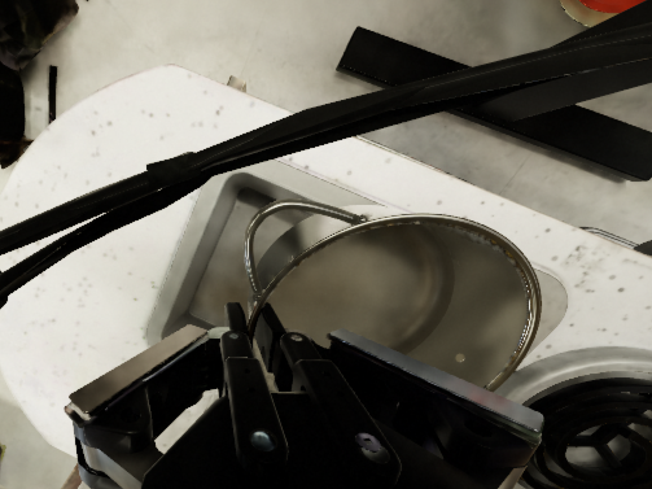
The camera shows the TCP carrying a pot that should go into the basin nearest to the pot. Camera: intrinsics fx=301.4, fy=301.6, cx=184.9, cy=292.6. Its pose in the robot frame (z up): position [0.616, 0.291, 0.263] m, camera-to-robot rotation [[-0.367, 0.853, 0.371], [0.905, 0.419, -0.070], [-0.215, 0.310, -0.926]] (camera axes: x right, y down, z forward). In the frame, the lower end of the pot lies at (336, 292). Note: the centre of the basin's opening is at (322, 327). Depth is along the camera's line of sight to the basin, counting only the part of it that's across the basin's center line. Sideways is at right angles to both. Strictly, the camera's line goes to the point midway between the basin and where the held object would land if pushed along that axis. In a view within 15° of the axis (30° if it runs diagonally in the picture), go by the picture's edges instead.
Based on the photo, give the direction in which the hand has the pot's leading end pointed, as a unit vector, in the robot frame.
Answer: [-0.11, -0.14, -0.98]
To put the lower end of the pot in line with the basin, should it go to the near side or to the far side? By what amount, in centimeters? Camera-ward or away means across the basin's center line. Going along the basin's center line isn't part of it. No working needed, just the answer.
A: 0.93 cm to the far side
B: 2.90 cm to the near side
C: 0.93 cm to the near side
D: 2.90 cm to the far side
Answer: D
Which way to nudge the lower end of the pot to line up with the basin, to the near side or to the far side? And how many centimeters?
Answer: Far side, 2.90 cm
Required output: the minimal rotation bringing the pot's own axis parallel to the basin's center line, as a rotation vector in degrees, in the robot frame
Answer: [8, -6, 0]
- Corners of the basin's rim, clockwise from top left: (231, 166), (550, 302), (396, 460), (156, 345)
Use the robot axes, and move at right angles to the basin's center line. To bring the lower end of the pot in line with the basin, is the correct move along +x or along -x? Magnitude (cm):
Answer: +x, 3.32 cm
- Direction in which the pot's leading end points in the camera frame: [0.12, -0.46, 0.88]
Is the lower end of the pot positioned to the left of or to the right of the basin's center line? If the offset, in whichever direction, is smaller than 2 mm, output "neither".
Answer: Right
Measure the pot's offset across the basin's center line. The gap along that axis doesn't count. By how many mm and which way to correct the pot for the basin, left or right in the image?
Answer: 20.9 mm left
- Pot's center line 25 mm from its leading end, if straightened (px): (347, 305)
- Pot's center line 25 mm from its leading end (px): (350, 311)
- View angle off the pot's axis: 33°
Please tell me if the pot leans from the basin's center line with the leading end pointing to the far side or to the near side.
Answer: Near side
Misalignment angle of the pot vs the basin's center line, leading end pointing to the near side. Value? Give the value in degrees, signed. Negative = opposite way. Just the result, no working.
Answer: 10
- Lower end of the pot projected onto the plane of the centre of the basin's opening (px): (329, 283)
